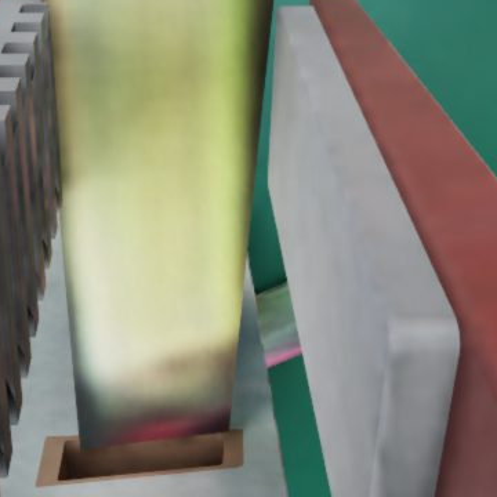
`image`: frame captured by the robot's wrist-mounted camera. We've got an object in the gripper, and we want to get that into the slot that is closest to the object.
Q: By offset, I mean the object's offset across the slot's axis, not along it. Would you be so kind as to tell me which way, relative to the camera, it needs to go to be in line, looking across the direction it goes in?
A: Toward the camera
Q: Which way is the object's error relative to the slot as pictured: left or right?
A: Right
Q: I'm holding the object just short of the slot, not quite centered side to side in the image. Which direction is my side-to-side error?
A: Rightward.
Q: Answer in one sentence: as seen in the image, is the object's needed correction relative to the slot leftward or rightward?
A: Its needed correction is leftward.
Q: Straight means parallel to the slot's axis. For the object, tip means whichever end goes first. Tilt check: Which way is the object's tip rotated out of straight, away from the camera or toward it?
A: The tip is rotated 5.6° away from the camera.
